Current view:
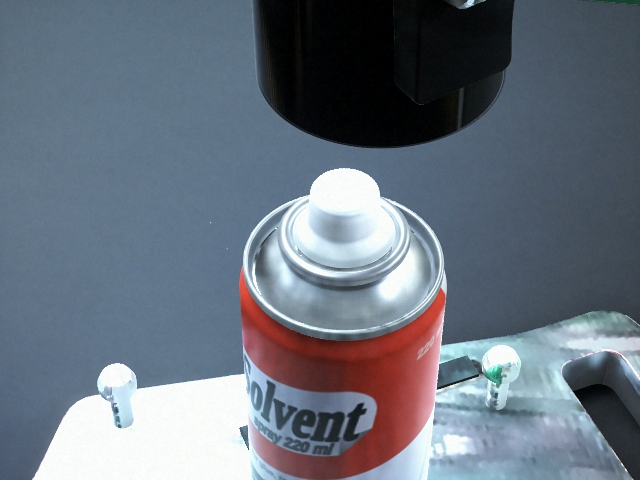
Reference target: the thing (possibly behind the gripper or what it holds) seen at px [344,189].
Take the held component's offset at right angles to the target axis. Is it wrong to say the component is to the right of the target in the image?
No

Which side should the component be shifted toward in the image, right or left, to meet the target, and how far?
Left, 7.0 mm

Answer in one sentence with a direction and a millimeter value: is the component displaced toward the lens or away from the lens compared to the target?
It is displaced 5.3 mm toward the lens.

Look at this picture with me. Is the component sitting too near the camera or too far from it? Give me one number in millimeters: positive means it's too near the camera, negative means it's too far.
+5.3 mm

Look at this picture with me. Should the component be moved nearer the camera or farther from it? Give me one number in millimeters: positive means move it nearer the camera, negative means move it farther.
-5.3 mm
